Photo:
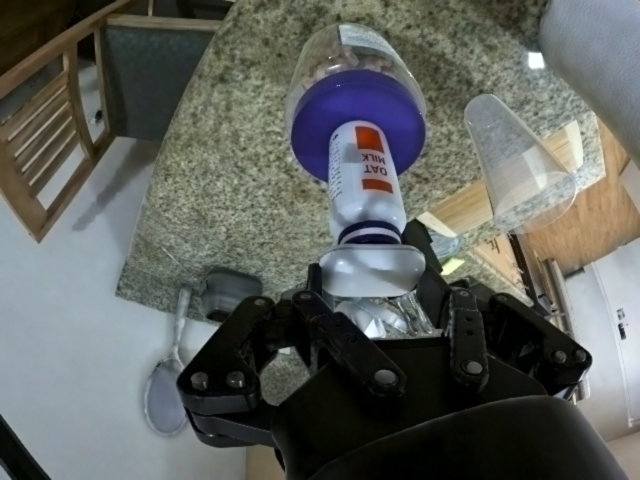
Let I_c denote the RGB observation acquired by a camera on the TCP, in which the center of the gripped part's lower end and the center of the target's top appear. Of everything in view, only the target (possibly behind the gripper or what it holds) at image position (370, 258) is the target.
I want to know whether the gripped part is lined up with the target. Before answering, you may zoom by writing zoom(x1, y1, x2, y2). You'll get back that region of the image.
zoom(290, 170, 440, 320)
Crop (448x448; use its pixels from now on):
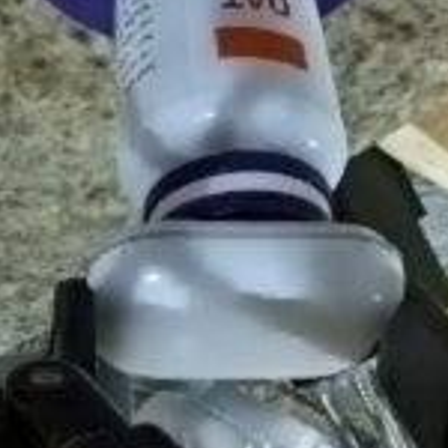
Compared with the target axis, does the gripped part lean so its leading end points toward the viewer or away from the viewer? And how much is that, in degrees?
Away, 1 degree
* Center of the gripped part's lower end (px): x=239, y=263
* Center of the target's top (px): x=241, y=263
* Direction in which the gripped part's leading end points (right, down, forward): [0.02, -0.83, 0.55]
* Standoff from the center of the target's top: 1.3 mm
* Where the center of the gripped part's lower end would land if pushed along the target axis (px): x=238, y=257
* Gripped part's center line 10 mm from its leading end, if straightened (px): x=243, y=309
